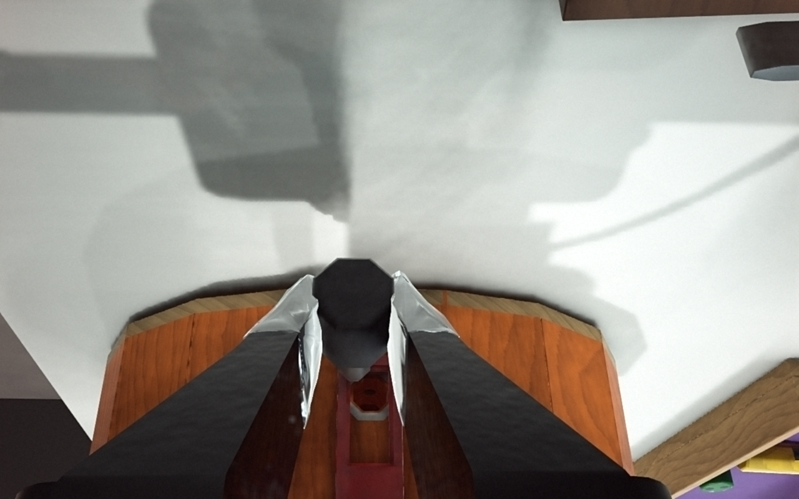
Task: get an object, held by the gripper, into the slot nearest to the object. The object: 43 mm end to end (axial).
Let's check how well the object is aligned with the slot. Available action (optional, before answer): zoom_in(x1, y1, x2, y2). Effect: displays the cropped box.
zoom_in(160, 169, 490, 499)
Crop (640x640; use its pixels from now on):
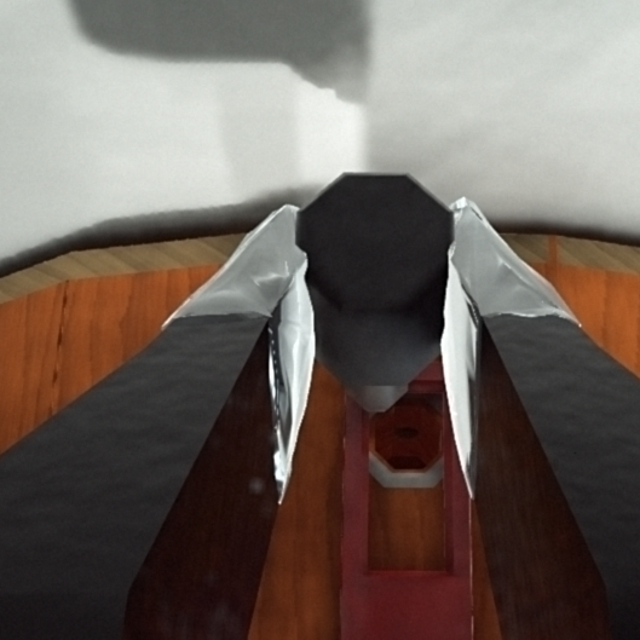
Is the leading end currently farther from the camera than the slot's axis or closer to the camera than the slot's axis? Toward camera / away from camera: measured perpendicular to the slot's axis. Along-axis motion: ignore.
farther
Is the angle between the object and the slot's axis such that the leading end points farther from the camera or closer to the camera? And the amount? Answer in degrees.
farther, 0.8°
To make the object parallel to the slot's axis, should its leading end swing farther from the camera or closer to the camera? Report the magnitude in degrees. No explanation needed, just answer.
closer, 0.8°
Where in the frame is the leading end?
(376, 393)
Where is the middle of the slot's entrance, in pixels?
(407, 475)
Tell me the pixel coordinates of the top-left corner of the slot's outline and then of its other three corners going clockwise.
(368, 385), (446, 386), (449, 571), (365, 571)
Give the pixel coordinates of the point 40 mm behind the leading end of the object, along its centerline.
(375, 247)
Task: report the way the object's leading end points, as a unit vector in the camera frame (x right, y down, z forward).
[-0.04, 0.52, 0.85]
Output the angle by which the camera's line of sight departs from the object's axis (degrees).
22.8°
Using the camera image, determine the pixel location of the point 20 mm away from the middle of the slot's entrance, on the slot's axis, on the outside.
(411, 413)
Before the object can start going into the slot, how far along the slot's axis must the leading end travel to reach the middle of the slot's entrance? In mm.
1.8 mm
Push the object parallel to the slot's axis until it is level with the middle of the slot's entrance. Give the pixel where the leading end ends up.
(376, 399)
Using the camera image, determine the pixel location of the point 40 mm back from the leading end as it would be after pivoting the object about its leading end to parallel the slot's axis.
(378, 243)
